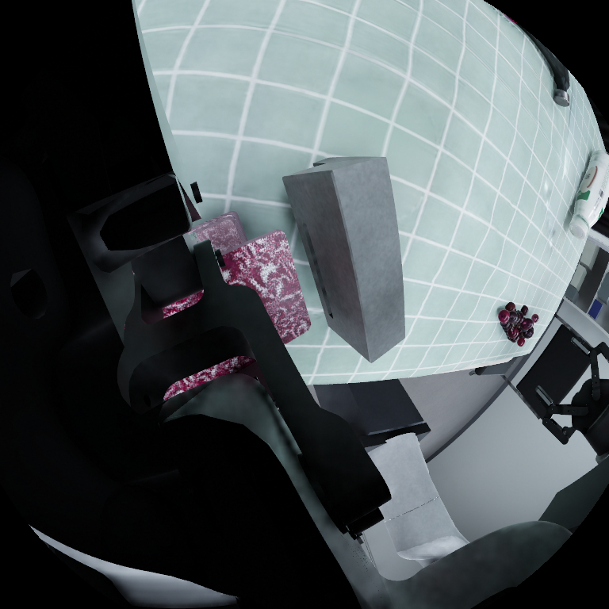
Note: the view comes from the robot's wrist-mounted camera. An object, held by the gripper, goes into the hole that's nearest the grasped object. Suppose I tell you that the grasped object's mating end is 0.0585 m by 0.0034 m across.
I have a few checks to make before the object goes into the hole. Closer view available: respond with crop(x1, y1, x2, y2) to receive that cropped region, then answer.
crop(150, 200, 370, 420)
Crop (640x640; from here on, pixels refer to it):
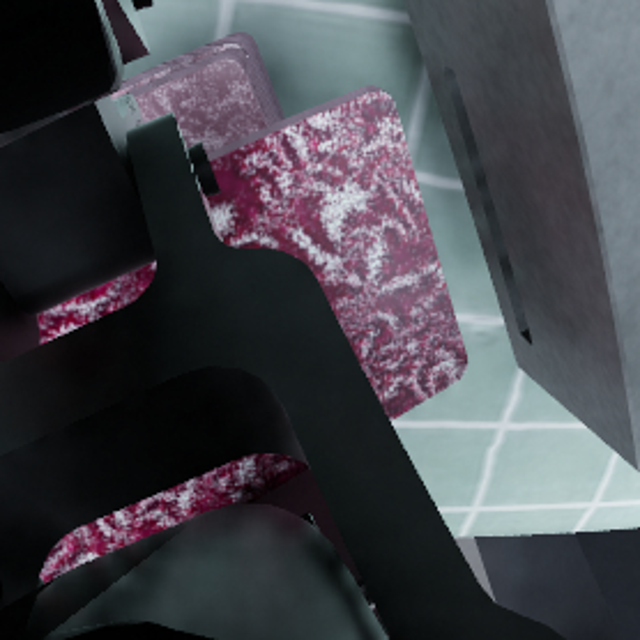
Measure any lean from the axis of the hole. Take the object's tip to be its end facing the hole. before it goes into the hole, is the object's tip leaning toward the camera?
no
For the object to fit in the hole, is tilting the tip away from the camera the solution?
No
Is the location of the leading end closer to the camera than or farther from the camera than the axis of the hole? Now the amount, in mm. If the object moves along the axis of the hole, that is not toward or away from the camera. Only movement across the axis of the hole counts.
Closer, 1.6 mm
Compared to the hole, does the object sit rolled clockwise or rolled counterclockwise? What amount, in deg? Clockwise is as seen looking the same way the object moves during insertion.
Counterclockwise, 3 degrees
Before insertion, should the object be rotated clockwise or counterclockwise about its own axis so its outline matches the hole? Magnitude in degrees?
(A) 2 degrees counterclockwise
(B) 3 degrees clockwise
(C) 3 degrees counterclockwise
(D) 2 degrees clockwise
B
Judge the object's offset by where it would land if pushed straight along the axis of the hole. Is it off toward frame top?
Yes
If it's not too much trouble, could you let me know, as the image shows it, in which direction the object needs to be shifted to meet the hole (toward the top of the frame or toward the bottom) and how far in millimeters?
Toward the bottom of the frame, 1.8 mm
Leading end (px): (432, 236)
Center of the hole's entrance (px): (491, 217)
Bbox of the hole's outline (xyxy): [441, 64, 531, 345]
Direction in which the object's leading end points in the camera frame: [0.78, -0.46, 0.42]
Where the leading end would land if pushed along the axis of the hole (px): (489, 207)
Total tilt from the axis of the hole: 11 degrees
